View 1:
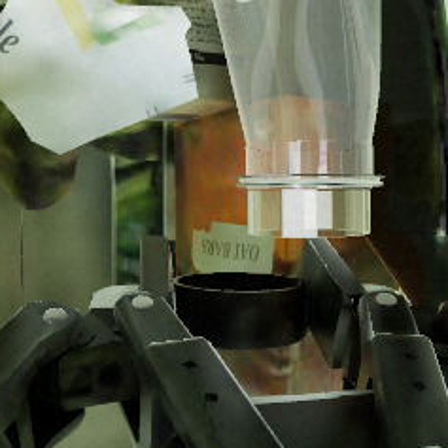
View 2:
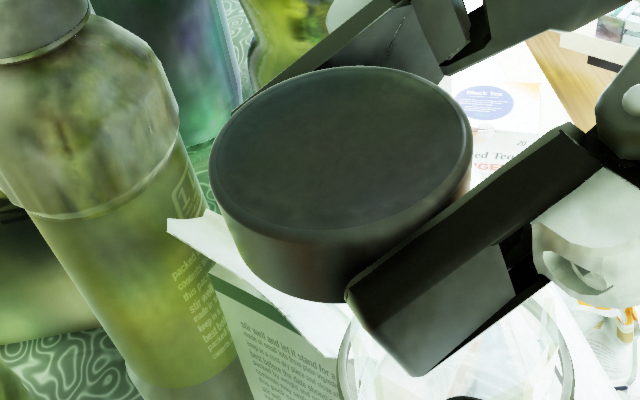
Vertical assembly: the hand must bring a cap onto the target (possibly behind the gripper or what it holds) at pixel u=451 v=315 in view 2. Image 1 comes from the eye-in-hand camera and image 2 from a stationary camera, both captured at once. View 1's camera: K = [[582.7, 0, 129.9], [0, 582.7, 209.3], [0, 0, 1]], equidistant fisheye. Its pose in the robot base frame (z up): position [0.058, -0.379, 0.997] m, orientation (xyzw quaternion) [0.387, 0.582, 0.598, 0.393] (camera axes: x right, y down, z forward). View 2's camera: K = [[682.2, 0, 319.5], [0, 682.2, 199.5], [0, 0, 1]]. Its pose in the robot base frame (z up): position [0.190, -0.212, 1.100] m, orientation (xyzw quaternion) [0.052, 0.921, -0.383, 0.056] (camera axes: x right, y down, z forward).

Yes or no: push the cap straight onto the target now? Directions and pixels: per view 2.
No. Shift the cap 15 mm right and 13 mm toward the camera. Then push it straight on.
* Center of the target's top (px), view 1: (309, 233)
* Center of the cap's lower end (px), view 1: (238, 279)
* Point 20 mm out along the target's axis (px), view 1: (308, 306)
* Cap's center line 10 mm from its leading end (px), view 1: (238, 315)
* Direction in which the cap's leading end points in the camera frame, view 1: [-0.01, -1.00, -0.03]
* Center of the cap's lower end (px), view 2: (349, 210)
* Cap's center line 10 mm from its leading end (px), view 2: (341, 166)
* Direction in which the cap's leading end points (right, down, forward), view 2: [0.15, 0.69, 0.70]
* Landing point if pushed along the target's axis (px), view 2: (357, 261)
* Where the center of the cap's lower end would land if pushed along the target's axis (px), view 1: (239, 232)
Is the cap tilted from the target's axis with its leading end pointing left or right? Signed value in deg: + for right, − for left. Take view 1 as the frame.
0
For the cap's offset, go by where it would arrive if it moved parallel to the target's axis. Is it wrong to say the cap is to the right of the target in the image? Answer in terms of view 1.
Yes
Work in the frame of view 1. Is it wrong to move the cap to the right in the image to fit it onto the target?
No
